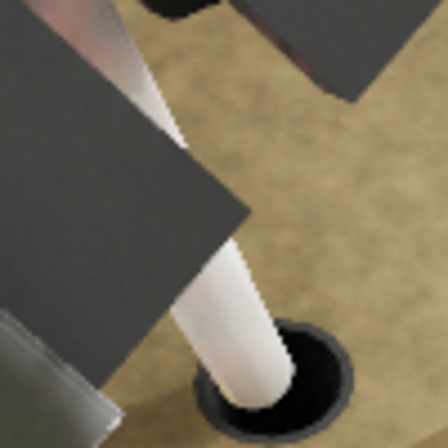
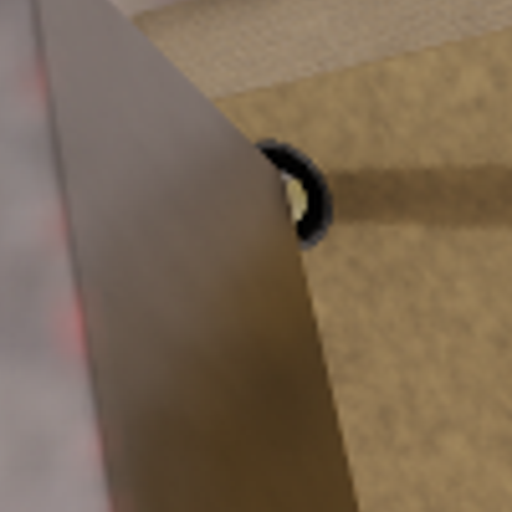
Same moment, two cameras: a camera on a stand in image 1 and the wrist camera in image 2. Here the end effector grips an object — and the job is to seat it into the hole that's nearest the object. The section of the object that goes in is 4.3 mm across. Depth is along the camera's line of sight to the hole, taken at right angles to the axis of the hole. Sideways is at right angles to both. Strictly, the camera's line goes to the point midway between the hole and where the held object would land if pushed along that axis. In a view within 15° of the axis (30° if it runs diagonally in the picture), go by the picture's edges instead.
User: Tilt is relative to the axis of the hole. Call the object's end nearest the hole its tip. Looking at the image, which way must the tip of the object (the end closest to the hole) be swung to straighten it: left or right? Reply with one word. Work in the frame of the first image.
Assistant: left

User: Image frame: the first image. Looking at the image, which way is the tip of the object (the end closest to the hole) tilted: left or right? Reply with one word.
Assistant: right

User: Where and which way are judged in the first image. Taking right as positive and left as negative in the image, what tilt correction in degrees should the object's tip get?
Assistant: -11°

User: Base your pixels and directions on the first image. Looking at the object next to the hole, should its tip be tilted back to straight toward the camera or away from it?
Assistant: Its tip should be tilted back toward the camera.

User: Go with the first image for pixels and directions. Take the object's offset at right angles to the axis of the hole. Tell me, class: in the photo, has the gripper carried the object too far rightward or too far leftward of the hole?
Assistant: It has carried it too far leftward.
